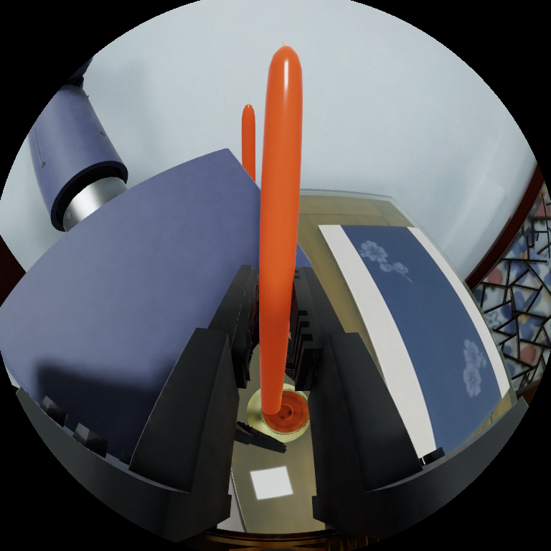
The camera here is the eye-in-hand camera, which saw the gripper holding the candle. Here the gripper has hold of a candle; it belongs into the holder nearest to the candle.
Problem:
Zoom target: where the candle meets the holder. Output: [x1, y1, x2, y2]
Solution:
[210, 350, 350, 490]
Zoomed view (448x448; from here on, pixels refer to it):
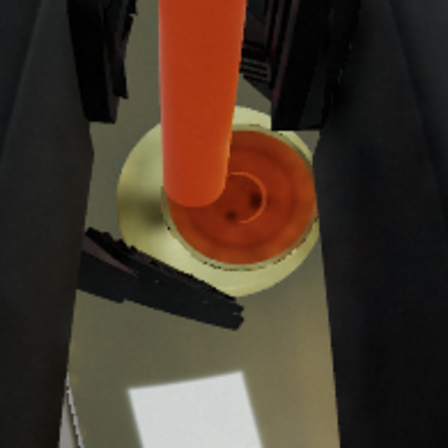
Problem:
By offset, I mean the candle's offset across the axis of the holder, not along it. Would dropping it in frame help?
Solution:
Yes
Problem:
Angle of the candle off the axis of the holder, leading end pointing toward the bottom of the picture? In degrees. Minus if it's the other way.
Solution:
+24
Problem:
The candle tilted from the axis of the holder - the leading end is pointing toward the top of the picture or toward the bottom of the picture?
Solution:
Down
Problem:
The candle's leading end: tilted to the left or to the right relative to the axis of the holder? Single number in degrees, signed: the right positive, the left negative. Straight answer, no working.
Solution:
0
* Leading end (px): (193,183)
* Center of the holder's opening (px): (241,197)
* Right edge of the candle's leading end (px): (225,182)
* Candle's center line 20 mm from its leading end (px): (196,131)
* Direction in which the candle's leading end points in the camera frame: [-0.04, 0.91, 0.42]
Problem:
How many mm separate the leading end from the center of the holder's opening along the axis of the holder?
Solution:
Unclear from nearly end-on: about 11 to 27 mm. A look from the side would settle it.
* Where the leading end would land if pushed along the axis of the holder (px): (191,186)
